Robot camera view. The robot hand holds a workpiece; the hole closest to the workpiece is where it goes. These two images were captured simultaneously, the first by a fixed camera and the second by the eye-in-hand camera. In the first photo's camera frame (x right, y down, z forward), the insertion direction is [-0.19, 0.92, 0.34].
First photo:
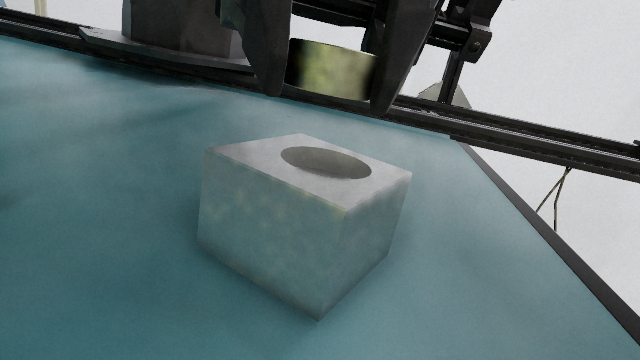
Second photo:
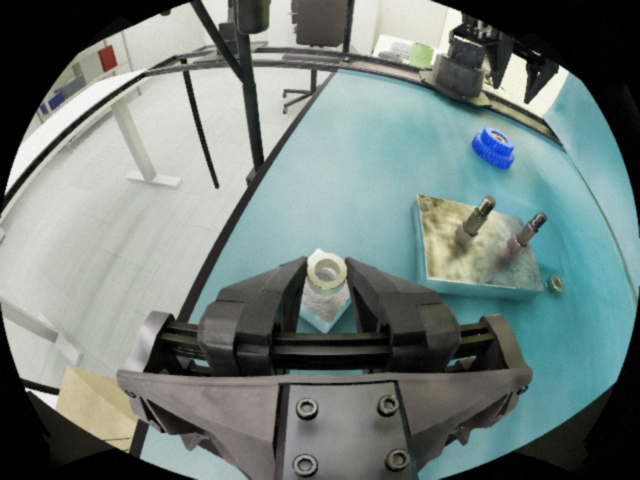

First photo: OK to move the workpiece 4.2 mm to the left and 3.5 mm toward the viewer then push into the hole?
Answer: Not yet. That move goes the wrong way. Swing the workpiece's upper end 2 degrees toward the viewer, pivoting on its lower end. Shift the workpiece 4.2 mm to the right and 3.5 mm toward the viewer. Then guide it straight in.
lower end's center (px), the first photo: (325, 91)
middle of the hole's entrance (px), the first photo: (326, 161)
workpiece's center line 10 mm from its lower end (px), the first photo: (333, 55)
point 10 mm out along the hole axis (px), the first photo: (333, 128)
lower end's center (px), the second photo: (326, 278)
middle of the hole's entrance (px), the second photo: (319, 284)
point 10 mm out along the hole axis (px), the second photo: (319, 278)
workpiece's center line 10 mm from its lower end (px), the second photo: (327, 271)
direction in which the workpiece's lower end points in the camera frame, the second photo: [-0.04, 0.54, 0.84]
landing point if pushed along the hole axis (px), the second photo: (324, 289)
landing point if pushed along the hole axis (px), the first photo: (313, 155)
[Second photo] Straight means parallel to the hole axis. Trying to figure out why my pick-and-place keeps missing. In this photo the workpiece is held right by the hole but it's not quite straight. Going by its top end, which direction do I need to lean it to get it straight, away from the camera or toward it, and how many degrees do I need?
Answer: Away from the camera, 2°
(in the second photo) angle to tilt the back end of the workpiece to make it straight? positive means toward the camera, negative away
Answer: -2°
